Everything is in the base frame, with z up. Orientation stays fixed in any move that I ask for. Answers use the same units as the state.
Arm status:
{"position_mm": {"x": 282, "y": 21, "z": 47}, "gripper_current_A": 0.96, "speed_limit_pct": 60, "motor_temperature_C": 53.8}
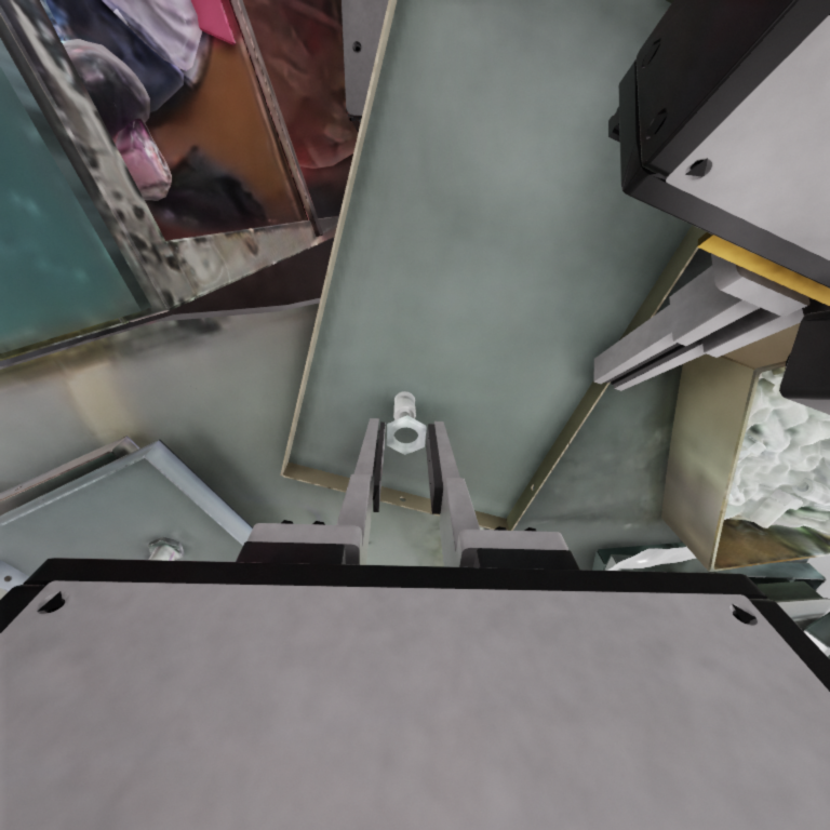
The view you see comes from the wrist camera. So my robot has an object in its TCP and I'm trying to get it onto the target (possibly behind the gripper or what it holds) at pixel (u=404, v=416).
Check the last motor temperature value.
53.8 C

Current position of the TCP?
{"x": 282, "y": 21, "z": 47}
